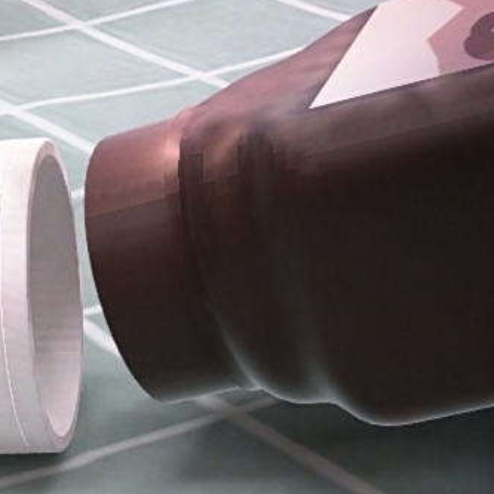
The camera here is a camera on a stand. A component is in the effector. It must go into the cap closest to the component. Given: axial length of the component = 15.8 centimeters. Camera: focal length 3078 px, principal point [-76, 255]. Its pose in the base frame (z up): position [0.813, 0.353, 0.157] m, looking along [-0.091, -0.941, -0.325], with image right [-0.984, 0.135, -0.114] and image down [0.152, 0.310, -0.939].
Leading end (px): [142, 268]
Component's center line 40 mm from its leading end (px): [438, 198]
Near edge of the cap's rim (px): [29, 296]
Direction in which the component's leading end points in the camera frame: [-0.88, 0.22, 0.42]
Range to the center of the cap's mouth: 40.0 cm
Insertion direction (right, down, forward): [-0.97, 0.04, 0.22]
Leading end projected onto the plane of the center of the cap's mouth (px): [53, 272]
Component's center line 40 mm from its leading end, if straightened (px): [456, 255]

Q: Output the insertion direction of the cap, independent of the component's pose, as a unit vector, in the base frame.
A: [0.95, -0.33, 0.00]

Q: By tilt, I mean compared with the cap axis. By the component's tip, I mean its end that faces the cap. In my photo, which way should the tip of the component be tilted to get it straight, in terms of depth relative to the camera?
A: Toward the camera

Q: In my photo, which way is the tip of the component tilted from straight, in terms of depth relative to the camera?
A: Away from the camera

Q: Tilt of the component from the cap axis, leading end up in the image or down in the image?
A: Down

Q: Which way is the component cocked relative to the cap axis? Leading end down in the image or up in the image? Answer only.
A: Down

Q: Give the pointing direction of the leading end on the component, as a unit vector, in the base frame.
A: [0.86, -0.44, -0.24]

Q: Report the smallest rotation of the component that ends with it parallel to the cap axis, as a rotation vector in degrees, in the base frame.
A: [-5, -13, 8]
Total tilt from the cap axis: 16.1 deg
